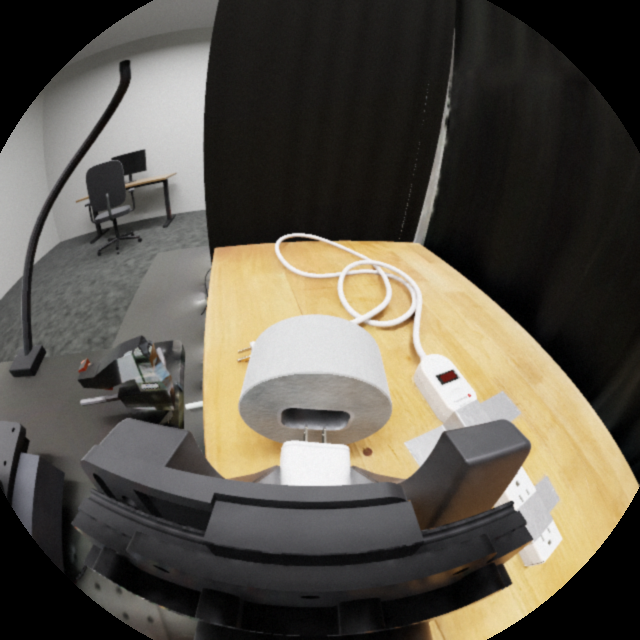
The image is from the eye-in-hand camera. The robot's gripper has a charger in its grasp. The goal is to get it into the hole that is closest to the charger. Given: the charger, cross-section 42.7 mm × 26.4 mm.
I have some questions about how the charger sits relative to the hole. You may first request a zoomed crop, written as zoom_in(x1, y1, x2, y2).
zoom_in(240, 350, 390, 500)
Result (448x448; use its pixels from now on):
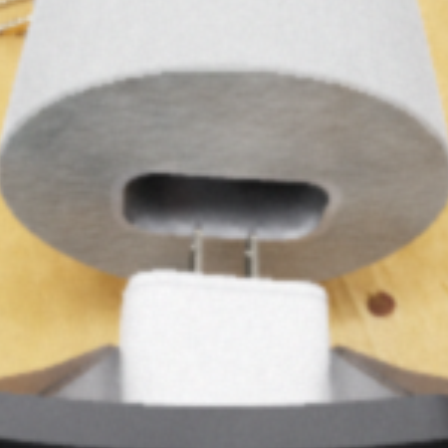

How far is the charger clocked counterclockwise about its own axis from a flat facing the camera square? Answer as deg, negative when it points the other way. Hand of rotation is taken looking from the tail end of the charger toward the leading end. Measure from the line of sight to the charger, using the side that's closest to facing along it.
-14

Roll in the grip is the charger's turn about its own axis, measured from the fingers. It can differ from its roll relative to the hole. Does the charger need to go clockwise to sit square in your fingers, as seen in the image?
No

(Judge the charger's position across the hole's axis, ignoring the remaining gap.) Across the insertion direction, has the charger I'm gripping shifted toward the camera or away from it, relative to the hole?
It has shifted away from the camera.

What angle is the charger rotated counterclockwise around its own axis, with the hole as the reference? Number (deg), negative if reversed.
-8

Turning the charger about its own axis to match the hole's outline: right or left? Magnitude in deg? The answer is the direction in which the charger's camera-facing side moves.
Left, 8°

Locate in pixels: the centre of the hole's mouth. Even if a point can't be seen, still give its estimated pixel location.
(224, 209)

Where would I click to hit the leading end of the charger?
(223, 233)

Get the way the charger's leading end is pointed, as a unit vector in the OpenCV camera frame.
[-0.01, -0.64, 0.76]

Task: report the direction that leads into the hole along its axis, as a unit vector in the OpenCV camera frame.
[0.00, -0.62, 0.78]

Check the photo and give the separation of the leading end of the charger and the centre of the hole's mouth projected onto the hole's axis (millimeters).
2.1 mm

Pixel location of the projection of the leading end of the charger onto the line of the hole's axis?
(224, 217)

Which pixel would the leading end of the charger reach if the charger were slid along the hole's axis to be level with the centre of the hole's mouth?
(224, 225)

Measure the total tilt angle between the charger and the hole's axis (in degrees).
1°
